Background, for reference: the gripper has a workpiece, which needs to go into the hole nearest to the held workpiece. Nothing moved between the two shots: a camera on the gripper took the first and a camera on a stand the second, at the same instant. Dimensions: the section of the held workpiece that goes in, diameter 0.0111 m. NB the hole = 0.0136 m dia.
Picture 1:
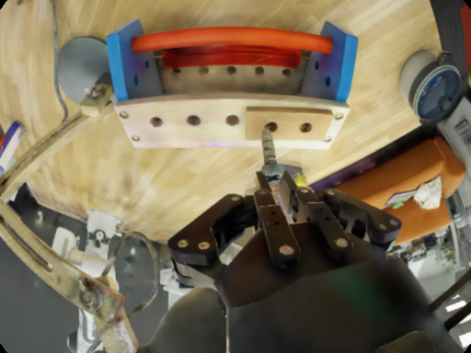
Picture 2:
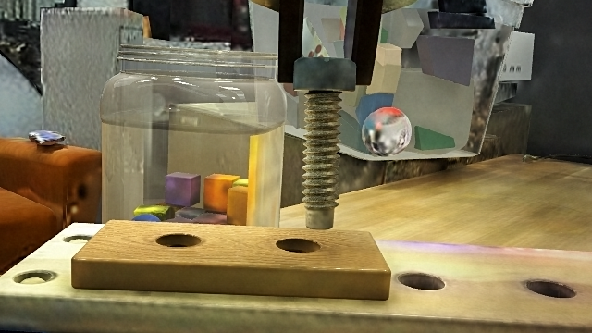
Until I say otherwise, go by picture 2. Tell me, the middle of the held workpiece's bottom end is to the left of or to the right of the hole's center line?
right
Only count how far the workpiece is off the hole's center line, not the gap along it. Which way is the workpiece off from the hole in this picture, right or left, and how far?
Right, 6.0 mm
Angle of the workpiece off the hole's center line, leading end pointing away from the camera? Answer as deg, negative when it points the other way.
-5
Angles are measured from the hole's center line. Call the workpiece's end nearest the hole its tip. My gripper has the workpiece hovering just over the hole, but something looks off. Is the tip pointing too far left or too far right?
Too far right.
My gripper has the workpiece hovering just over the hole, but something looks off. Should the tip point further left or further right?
Further left.
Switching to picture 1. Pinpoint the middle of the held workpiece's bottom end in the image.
[265, 131]
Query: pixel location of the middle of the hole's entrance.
[271, 127]
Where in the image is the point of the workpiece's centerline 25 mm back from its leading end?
[269, 152]
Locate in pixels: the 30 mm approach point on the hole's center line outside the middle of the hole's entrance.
[275, 150]
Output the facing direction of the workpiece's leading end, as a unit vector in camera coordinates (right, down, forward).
[-0.03, -0.89, 0.45]
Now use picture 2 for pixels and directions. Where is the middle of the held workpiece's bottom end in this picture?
[319, 228]
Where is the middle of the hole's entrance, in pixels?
[298, 245]
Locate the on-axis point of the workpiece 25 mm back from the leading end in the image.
[322, 146]
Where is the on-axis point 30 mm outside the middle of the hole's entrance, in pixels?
[304, 148]
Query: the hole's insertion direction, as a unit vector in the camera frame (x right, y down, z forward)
[-0.06, 0.98, 0.18]
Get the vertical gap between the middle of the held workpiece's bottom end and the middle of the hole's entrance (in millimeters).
5.6
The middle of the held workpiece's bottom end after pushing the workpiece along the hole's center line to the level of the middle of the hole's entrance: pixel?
[318, 245]
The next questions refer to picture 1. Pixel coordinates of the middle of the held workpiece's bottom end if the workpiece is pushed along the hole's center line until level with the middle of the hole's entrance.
[265, 127]
